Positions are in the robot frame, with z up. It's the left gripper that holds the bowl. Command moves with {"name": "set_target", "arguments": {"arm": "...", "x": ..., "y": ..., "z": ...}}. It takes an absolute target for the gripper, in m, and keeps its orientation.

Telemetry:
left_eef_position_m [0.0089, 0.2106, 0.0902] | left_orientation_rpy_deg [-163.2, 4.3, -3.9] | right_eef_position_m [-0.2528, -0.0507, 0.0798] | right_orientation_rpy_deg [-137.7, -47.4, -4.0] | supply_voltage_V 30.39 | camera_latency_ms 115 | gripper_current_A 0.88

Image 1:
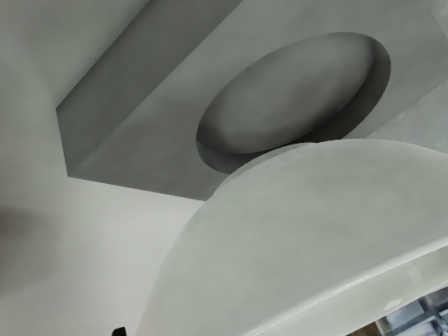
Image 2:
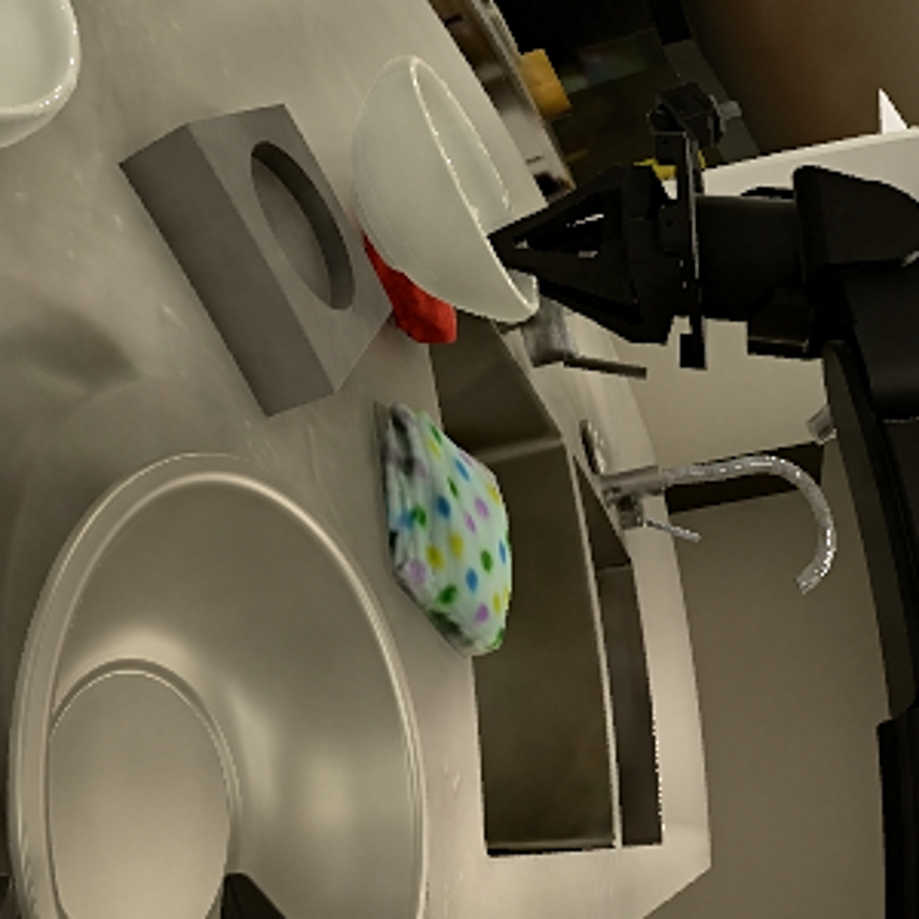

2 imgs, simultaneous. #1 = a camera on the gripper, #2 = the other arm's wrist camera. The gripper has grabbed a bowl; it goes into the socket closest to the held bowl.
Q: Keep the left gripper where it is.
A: {"name": "set_target", "arguments": {"arm": "left", "x": 0.0089, "y": 0.2106, "z": 0.0902}}
